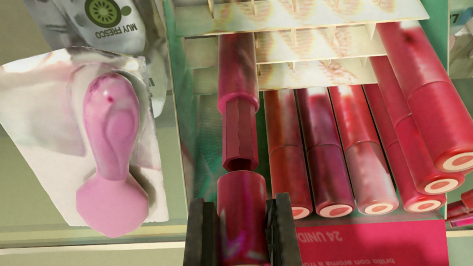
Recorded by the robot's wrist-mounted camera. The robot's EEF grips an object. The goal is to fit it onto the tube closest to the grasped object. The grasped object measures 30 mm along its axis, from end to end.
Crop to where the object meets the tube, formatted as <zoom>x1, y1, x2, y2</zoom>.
<zoom>100, 86, 280, 266</zoom>
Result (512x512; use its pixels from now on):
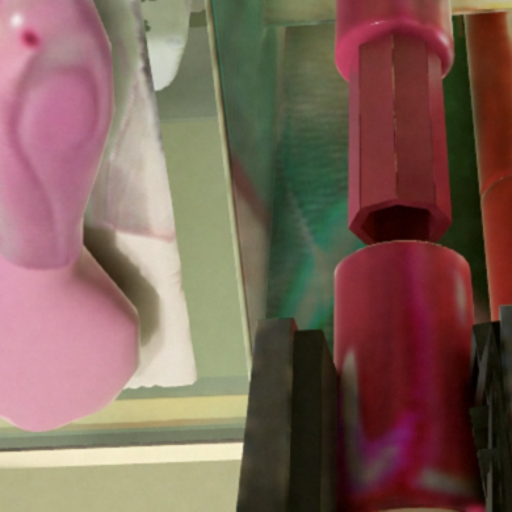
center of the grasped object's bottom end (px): (402, 271)
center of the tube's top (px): (399, 225)
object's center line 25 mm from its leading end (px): (410, 475)
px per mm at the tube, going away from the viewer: 4.1
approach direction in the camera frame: [-0.02, -0.81, 0.59]
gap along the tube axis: 4.6 mm
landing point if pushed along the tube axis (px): (401, 239)
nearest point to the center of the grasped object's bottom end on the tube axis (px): (400, 258)
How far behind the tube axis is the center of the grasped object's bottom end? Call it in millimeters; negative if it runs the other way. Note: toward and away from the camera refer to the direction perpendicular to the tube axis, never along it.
3.4
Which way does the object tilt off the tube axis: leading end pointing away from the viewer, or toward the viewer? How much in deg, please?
0°
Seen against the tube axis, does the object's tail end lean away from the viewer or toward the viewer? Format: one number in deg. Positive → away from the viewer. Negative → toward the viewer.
0
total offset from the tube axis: 3.4 mm
